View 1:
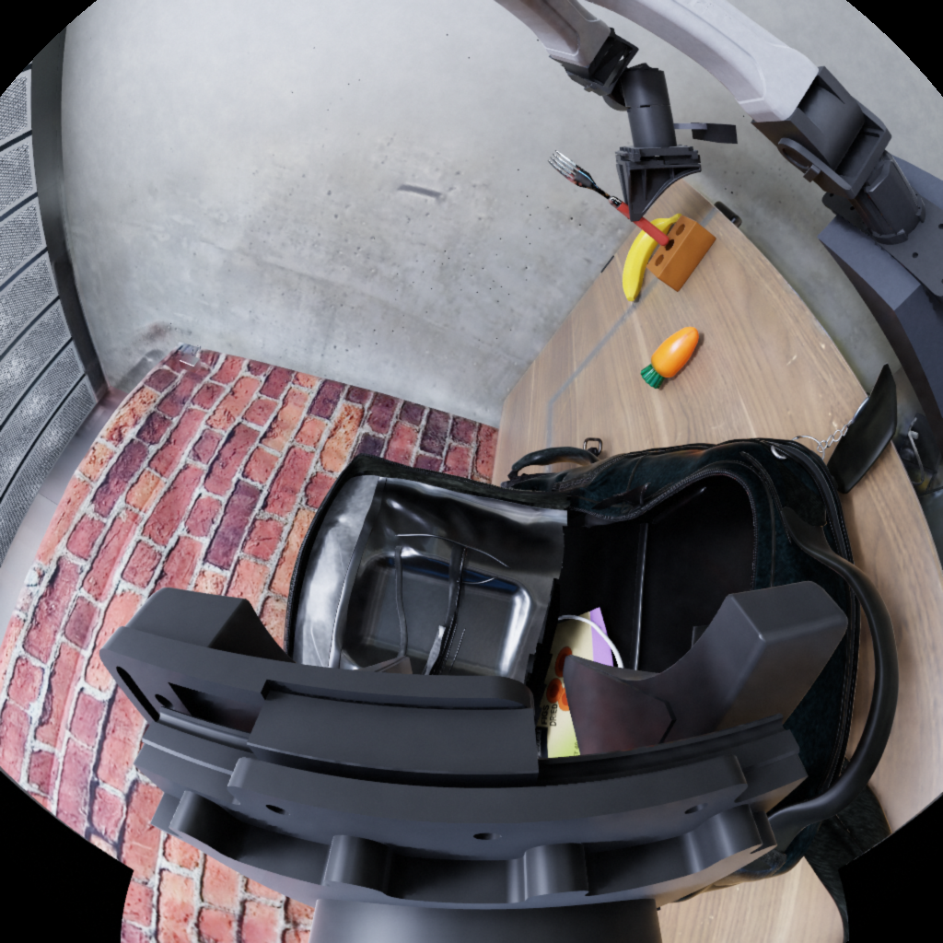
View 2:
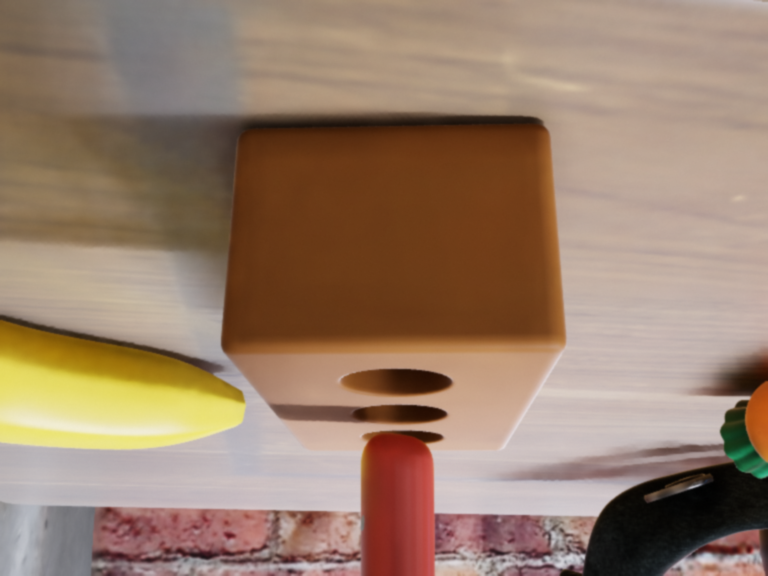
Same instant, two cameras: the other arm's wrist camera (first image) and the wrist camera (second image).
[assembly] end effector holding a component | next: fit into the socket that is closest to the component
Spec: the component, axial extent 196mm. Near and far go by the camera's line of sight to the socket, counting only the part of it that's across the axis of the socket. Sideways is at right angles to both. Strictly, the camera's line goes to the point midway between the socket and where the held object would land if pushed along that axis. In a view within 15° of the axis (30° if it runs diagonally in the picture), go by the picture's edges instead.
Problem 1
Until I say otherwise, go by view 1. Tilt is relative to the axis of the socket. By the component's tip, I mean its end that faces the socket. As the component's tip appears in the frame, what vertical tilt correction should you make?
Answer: Tip tilted up

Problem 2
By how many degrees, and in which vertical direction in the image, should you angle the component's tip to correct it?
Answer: 5° up

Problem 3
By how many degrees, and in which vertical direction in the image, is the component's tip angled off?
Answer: 5° down
